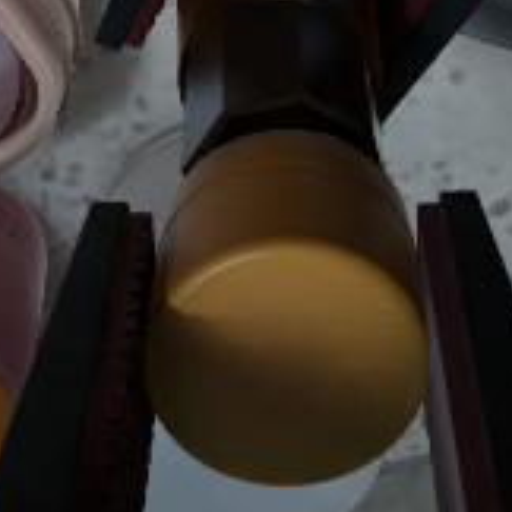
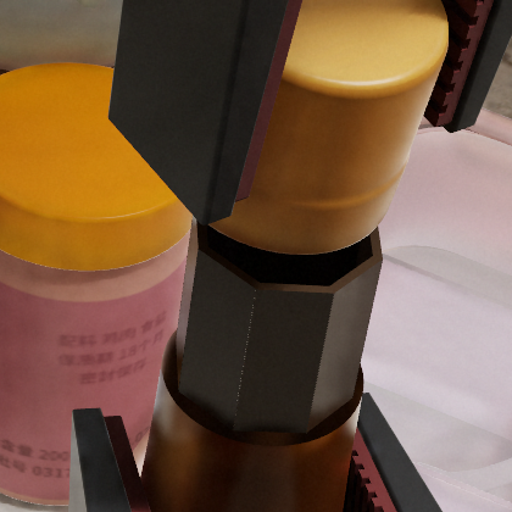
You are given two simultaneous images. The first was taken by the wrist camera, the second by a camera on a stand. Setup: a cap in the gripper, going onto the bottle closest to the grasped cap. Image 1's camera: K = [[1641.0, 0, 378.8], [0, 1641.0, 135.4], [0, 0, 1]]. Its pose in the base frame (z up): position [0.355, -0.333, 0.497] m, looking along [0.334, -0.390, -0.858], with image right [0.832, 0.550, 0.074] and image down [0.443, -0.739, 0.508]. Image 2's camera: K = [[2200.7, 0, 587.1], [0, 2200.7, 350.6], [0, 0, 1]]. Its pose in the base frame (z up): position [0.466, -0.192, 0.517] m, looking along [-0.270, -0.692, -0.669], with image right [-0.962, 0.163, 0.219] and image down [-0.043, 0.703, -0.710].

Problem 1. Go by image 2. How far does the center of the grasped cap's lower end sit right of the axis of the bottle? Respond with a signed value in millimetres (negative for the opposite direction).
-3
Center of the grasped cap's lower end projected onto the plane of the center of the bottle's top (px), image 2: (272, 210)
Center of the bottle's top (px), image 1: (286, 184)
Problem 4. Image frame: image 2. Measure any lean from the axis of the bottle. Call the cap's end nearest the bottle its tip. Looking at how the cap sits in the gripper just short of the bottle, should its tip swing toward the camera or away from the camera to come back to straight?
Its tip should swing 4° toward the camera.
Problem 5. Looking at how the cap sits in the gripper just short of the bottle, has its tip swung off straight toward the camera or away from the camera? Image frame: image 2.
Its tip has swung 4° away from the camera.
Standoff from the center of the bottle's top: 7 mm
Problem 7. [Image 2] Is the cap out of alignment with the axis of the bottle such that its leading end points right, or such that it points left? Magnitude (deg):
Left, 5°
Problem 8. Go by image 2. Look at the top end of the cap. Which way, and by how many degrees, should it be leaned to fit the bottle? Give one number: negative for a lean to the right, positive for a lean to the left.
+5°
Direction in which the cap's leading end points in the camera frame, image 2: [-0.31, 0.64, 0.70]
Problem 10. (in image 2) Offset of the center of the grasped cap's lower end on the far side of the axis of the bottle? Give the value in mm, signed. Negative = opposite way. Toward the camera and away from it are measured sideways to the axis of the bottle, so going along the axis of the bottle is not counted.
3
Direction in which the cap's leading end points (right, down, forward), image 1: [-0.05, -0.41, 0.91]
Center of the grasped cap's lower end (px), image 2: (278, 171)
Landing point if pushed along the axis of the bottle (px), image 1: (285, 210)
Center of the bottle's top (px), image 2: (288, 227)
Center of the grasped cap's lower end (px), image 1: (287, 240)
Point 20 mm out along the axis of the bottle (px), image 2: (307, 118)
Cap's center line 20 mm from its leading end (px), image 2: (309, 68)
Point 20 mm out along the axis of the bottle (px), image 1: (290, 270)
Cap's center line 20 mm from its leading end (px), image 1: (287, 317)
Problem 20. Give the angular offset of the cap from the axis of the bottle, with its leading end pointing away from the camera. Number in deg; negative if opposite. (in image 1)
6
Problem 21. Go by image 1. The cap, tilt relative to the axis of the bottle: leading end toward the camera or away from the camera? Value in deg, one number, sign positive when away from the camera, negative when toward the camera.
6
